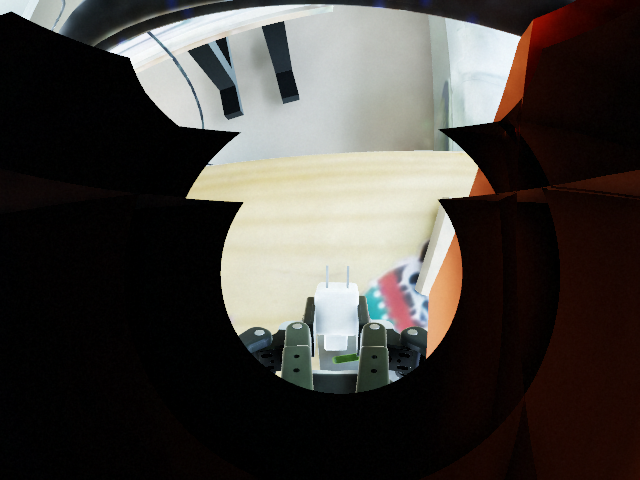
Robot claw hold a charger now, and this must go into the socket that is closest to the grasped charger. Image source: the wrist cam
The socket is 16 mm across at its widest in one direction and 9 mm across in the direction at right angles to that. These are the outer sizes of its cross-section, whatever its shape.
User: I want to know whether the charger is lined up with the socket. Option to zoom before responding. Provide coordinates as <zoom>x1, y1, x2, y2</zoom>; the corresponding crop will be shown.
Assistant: <zoom>260, 270, 380, 390</zoom>
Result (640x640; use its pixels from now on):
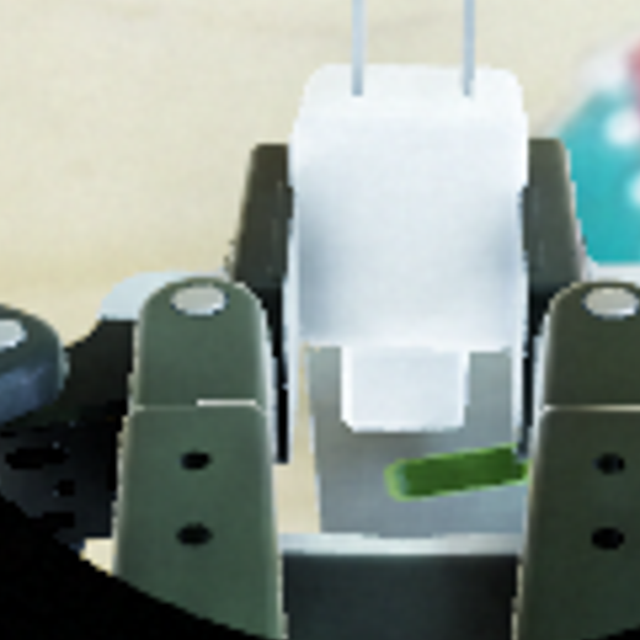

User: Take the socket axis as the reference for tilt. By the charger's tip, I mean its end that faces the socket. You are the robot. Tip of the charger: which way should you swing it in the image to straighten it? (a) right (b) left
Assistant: a

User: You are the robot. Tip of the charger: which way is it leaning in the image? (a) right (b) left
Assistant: b

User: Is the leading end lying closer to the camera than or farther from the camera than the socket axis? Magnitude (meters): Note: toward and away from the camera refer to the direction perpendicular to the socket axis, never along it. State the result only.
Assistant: 0.0067 m farther

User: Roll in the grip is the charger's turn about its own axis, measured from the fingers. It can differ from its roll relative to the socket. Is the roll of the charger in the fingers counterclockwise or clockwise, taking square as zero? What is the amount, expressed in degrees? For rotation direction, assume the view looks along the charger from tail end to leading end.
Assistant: 1° clockwise

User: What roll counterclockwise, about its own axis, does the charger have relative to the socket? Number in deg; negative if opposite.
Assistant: -7
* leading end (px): [402, 419]
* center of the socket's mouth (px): [461, 471]
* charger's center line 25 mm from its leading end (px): [408, 234]
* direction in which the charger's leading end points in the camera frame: [-0.01, 0.99, 0.12]
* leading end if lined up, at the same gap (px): [458, 438]
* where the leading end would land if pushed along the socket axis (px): [406, 452]
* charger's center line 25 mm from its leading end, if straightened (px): [379, 235]
